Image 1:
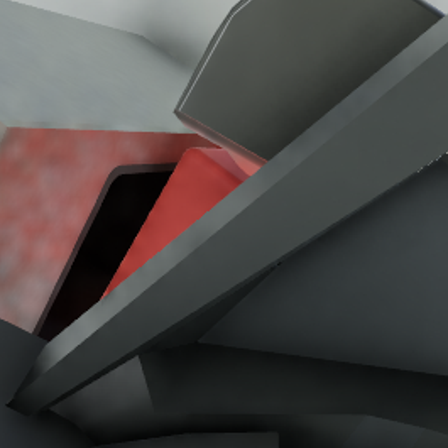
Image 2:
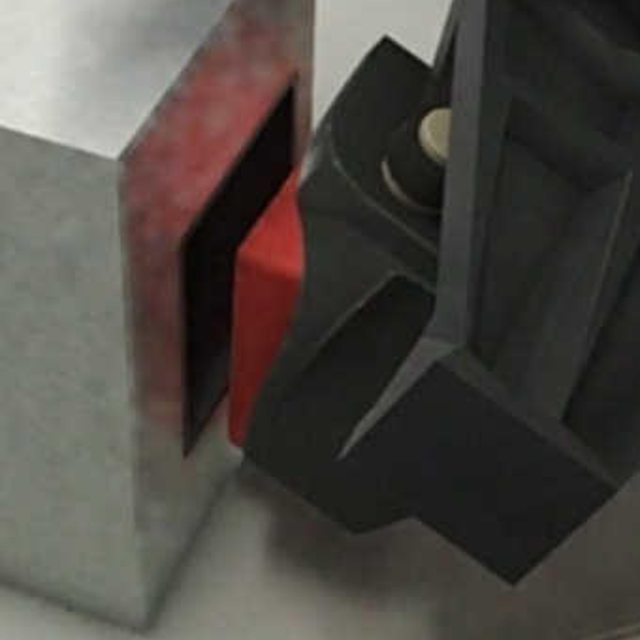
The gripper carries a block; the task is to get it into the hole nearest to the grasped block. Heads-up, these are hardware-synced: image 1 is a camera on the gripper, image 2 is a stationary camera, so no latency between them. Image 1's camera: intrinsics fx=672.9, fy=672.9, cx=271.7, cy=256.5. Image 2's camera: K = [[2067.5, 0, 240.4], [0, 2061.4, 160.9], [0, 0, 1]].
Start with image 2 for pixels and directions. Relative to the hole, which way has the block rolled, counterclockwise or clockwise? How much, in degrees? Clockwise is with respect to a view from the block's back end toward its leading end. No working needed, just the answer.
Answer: Clockwise, 2°
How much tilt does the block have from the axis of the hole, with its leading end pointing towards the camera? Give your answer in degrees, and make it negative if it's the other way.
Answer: 0
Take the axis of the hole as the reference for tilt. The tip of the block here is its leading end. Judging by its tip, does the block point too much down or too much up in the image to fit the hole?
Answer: up
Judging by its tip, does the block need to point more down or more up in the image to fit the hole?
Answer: down
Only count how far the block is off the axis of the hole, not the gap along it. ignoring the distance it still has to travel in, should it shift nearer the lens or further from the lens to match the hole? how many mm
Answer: nearer the lens, 10.7 mm
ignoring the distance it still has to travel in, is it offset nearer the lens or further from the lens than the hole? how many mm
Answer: further from the lens, 10.7 mm
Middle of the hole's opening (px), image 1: (136, 252)
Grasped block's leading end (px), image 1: (186, 224)
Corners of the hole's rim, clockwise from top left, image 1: (115, 174), (228, 167), (151, 306), (27, 355)
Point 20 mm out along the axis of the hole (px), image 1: (218, 316)
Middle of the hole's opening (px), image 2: (241, 263)
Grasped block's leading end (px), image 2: (280, 274)
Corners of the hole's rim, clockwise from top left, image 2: (293, 80), (289, 279), (188, 447), (183, 245)
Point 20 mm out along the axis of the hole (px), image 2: (375, 304)
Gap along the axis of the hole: 2.8 mm
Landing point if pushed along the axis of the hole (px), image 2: (262, 269)
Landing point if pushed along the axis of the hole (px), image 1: (175, 216)
